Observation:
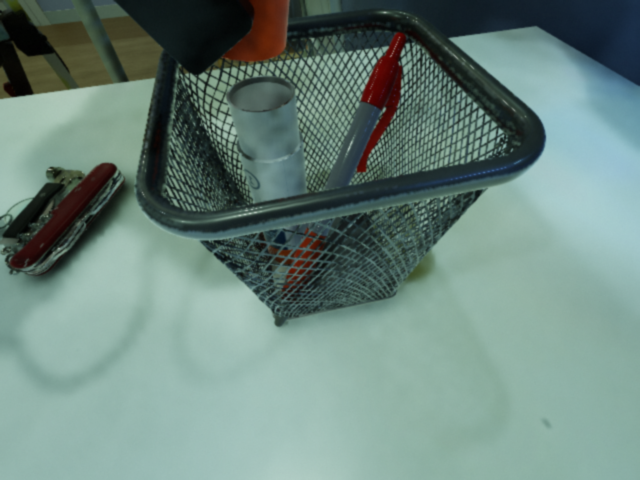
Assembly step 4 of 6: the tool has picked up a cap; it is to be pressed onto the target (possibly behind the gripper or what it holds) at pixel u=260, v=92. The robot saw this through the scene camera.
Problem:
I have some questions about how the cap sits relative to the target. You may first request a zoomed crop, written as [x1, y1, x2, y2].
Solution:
[110, 0, 310, 200]
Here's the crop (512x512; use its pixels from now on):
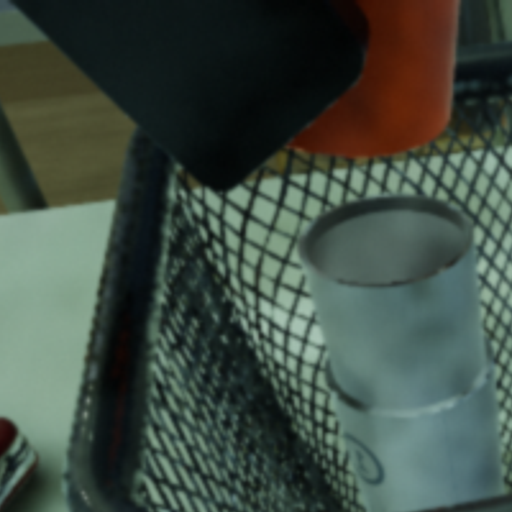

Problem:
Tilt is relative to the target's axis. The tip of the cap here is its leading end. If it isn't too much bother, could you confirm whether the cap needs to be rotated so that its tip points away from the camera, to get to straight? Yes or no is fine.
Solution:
No

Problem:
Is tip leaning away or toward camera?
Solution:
away

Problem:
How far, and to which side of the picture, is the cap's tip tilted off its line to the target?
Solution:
12° to the left

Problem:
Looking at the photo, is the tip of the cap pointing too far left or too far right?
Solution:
It's pointing too far left.

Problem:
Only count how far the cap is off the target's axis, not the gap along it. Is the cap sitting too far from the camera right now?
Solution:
No

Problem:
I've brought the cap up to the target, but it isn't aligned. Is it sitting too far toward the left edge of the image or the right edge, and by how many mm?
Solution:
The left edge, 3.2 mm

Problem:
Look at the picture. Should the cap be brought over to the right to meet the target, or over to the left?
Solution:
right

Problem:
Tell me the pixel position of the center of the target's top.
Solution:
x=386, y=236

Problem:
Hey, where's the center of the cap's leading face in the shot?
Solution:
x=328, y=91

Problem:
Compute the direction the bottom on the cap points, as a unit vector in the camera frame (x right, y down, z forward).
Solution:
[-0.20, 0.51, 0.84]

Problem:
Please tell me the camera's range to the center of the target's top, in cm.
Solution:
11.2 cm

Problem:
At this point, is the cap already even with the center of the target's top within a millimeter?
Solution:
No

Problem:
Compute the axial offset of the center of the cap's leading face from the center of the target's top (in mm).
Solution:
17.9 mm

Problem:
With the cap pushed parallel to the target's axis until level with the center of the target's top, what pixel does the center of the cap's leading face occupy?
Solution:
x=363, y=248

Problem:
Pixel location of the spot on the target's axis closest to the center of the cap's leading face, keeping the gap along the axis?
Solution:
x=356, y=80
